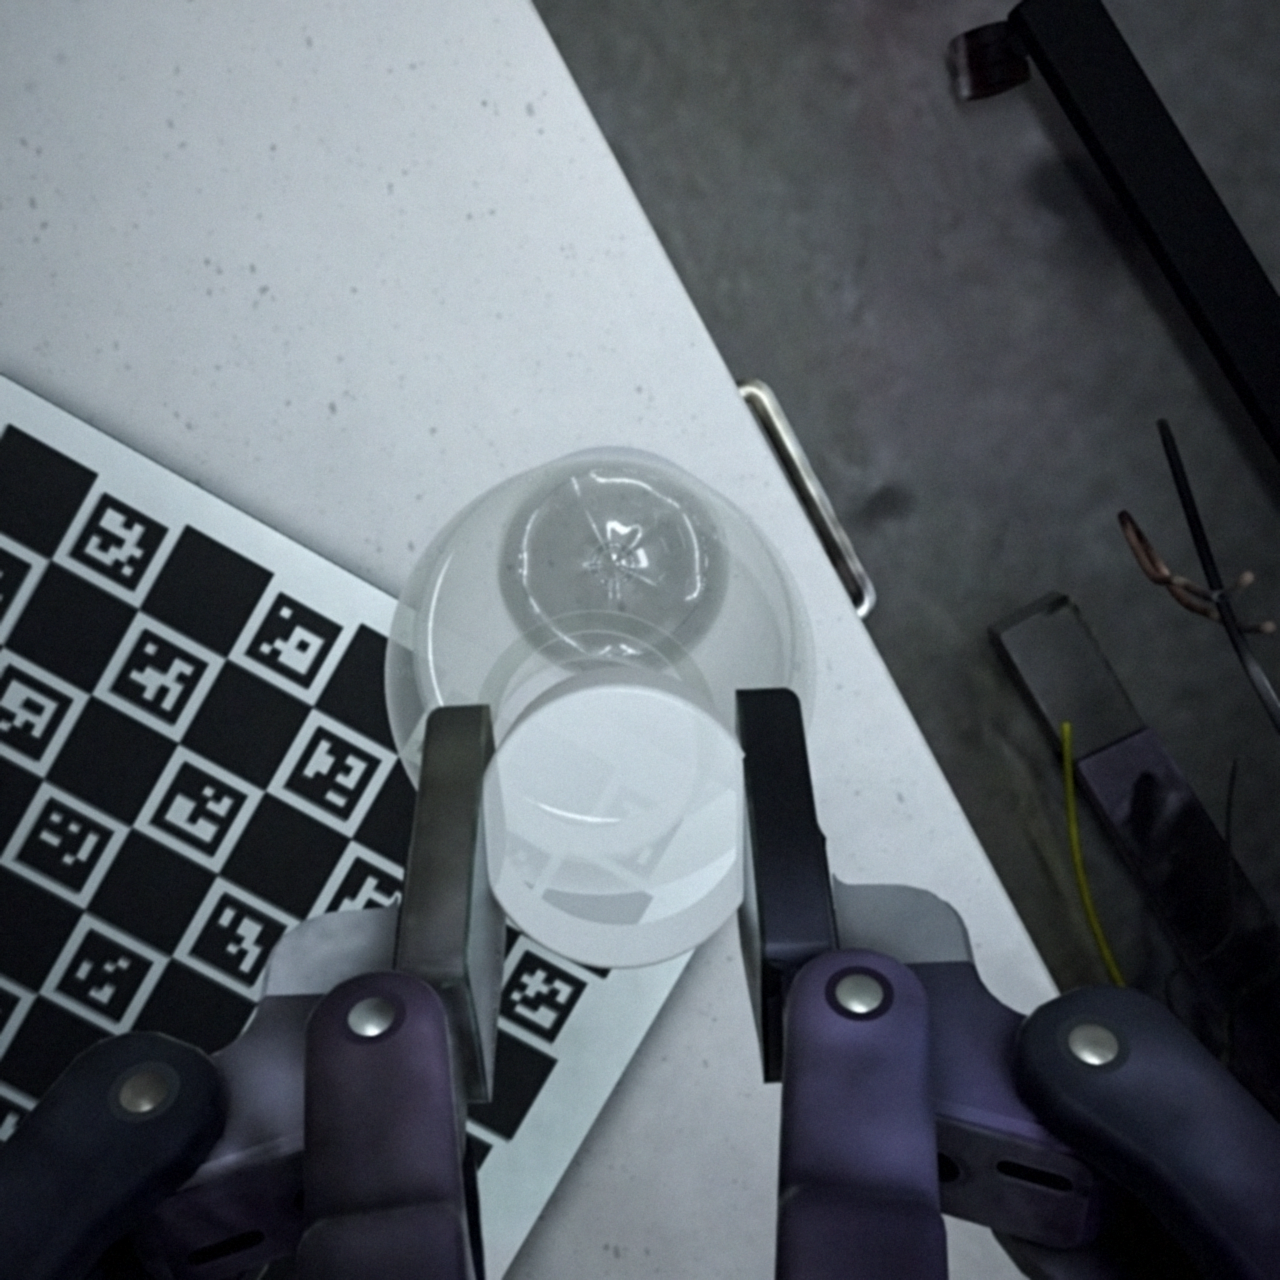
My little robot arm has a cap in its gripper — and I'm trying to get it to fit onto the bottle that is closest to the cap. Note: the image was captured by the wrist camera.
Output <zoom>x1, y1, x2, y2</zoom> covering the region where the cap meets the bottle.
<zoom>360, 420, 910, 970</zoom>
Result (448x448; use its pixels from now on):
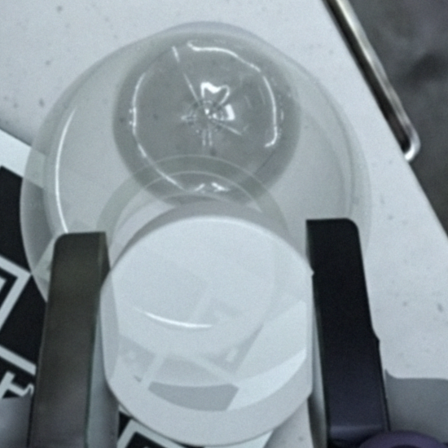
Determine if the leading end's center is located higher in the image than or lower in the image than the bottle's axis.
Lower
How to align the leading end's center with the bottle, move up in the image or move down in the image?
Up
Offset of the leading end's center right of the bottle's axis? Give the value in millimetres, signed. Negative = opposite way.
3.5
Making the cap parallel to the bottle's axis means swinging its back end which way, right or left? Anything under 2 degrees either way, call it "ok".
ok
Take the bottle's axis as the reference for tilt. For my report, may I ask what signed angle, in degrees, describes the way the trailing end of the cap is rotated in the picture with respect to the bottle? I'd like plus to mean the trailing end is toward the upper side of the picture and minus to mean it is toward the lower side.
+3°
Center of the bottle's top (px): (191, 256)
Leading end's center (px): (212, 306)
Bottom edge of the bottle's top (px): (192, 354)
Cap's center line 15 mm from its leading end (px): (211, 328)
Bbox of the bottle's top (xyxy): [91, 156, 292, 353]
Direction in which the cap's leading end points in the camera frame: [0.00, -0.08, 1.00]
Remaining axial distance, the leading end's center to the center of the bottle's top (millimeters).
Can't tell exactly when looking along the axis: probably 22 to 44 mm. A look from the side would help.
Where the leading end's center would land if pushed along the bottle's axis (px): (213, 260)
